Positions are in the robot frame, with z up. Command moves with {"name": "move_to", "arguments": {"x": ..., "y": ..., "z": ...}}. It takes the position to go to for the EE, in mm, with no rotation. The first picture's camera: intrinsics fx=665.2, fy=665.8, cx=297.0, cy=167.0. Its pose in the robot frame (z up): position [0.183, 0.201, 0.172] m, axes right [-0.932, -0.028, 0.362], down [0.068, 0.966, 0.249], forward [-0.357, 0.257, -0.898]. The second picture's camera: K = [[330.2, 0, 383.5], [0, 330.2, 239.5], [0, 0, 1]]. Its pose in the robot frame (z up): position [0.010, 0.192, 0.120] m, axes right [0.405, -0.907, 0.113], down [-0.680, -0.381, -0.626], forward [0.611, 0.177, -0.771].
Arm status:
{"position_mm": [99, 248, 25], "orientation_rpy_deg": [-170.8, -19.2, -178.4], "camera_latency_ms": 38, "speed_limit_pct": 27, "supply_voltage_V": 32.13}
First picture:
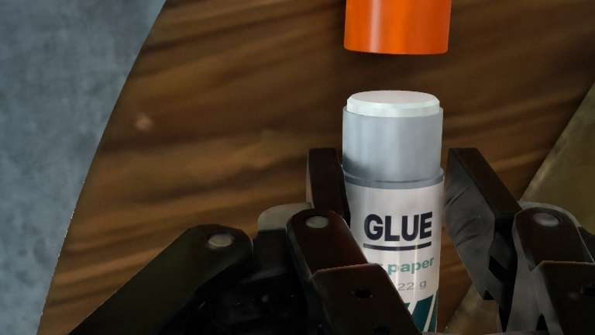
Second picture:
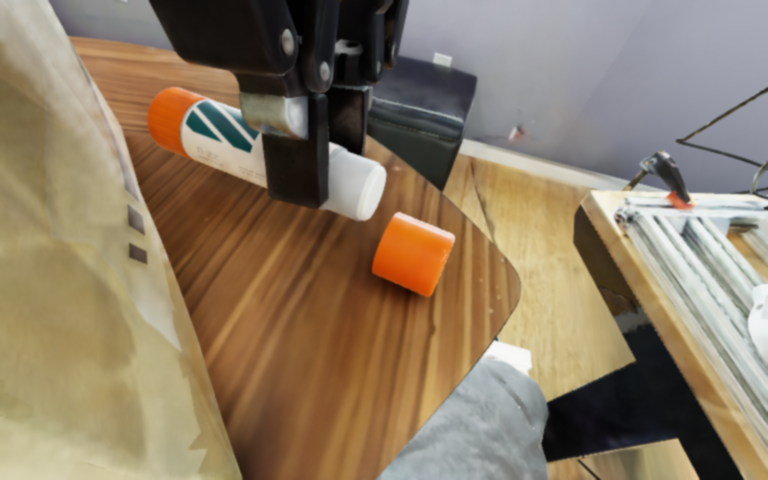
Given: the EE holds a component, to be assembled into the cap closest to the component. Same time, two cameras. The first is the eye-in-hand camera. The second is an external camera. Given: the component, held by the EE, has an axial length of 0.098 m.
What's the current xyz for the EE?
[99, 248, 25]
